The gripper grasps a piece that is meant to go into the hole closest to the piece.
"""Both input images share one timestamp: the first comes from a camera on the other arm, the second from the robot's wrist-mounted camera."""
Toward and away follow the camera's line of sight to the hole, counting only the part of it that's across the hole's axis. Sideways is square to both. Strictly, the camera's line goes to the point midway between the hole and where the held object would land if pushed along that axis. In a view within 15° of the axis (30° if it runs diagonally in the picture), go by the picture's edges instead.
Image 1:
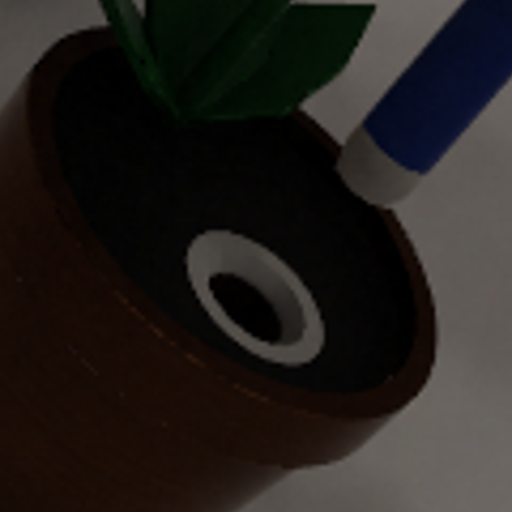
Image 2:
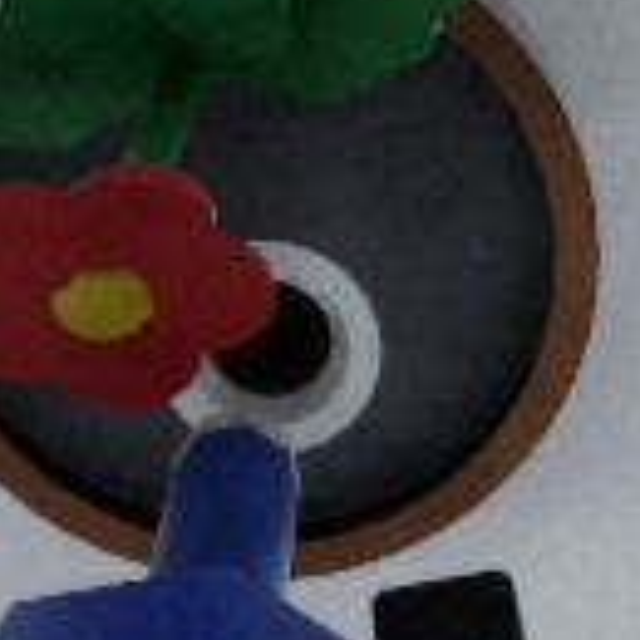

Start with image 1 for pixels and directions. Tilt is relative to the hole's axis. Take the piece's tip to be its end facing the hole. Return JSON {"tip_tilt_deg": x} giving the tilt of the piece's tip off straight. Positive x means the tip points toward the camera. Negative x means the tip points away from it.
{"tip_tilt_deg": 6}

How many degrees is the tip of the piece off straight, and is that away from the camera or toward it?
6°, toward the camera
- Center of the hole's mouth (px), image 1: (256, 296)
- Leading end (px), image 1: (362, 183)
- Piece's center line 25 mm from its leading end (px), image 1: (487, 38)
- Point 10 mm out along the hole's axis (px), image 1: (301, 249)
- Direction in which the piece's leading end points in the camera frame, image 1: [-0.57, 0.71, 0.41]
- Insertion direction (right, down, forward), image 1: [-0.57, 0.65, 0.51]
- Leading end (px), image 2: (240, 455)
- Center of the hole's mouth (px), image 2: (266, 348)
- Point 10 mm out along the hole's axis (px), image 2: (256, 392)
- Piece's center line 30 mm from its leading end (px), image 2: (215, 593)
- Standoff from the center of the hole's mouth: 23.0 mm
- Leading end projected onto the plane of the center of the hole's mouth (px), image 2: (264, 347)
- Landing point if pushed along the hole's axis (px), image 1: (254, 296)
